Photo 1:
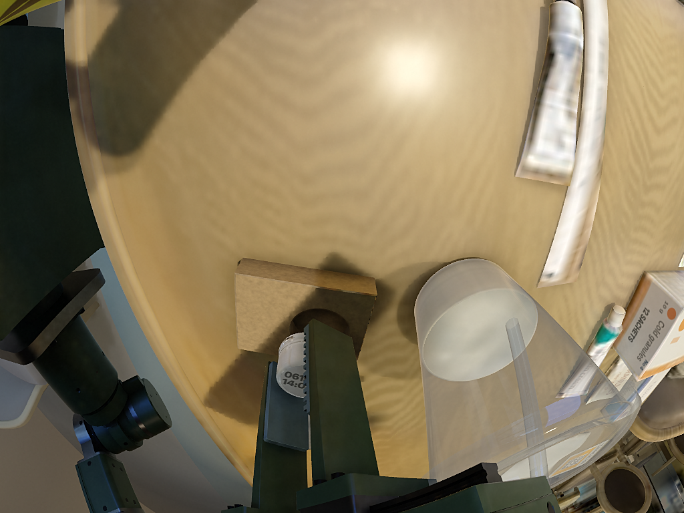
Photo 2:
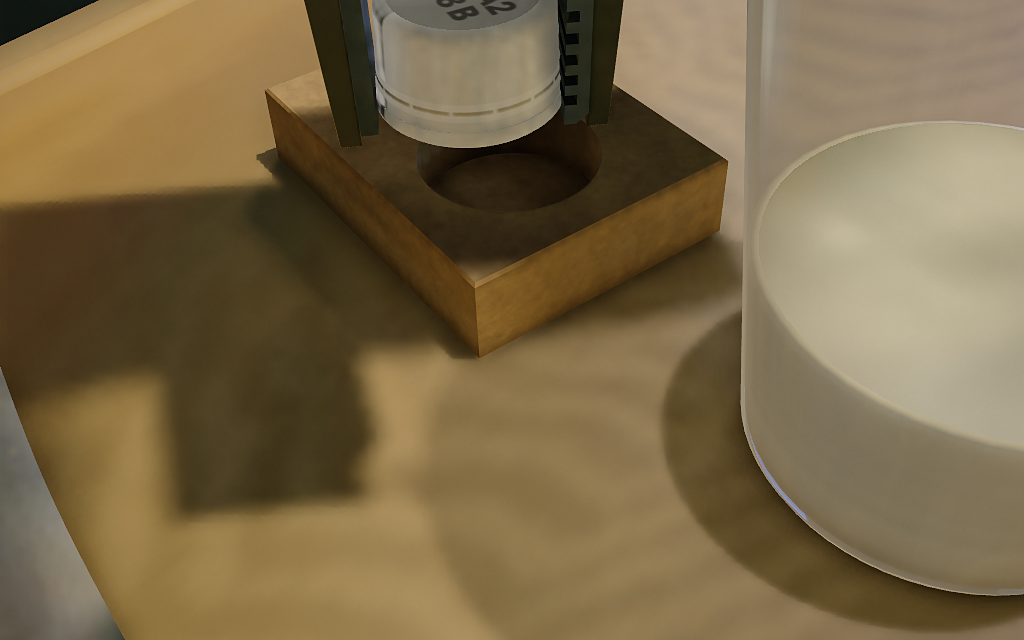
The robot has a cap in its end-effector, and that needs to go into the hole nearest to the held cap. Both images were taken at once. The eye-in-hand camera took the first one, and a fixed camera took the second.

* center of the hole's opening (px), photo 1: [319, 332]
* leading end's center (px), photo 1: [309, 353]
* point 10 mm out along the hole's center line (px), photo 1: [318, 345]
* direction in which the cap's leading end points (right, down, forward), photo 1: [0.01, -0.47, 0.88]
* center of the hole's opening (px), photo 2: [509, 153]
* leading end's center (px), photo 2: [470, 96]
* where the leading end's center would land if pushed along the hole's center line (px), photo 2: [473, 154]
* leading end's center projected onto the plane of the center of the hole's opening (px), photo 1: [311, 337]
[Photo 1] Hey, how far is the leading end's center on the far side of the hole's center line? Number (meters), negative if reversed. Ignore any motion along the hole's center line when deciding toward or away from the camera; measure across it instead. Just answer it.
0.0049
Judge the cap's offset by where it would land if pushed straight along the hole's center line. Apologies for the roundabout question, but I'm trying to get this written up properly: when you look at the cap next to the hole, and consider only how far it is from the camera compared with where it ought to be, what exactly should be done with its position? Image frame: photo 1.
Move it closer to the camera
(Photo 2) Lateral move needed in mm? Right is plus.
6.2 mm
